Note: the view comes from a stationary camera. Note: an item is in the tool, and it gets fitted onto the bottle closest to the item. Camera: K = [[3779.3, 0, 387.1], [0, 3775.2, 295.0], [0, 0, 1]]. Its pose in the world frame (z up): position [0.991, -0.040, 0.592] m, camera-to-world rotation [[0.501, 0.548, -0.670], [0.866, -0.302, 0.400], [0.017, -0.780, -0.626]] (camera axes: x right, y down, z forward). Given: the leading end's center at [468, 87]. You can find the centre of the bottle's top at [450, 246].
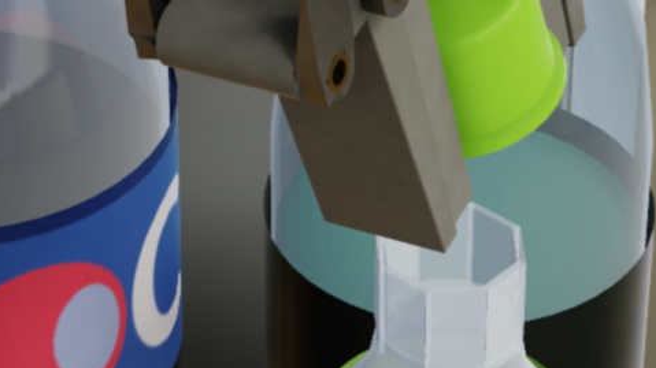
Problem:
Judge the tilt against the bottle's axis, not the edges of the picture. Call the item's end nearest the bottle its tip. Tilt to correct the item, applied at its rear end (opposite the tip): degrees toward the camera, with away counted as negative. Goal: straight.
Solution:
-9°
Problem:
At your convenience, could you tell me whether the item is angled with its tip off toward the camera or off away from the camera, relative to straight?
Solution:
Away
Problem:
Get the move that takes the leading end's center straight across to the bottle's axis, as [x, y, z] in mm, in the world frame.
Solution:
[-6.5, 1.7, 0.0]
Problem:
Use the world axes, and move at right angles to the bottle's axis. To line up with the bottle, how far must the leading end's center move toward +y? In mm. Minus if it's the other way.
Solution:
2
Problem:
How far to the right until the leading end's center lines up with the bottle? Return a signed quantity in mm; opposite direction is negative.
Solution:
-2
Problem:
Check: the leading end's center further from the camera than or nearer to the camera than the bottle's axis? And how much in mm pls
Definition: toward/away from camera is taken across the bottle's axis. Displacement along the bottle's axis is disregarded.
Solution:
6 mm nearer
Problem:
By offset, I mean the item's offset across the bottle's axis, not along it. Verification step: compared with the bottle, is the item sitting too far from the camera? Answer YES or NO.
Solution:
NO
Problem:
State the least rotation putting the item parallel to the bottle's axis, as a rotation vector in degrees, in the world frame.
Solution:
[-16, 0, 0]
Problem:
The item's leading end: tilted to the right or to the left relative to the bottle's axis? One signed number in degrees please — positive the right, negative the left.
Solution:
14
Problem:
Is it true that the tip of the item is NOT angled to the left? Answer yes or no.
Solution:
yes
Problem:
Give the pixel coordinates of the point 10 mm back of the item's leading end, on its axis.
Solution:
[455, 44]
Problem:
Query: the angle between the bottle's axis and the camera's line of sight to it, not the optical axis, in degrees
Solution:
52
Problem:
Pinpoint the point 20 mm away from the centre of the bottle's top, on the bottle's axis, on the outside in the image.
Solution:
[453, 153]
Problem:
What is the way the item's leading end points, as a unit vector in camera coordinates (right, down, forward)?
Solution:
[0.23, 0.67, 0.71]
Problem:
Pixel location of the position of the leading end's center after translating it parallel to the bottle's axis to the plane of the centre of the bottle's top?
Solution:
[461, 270]
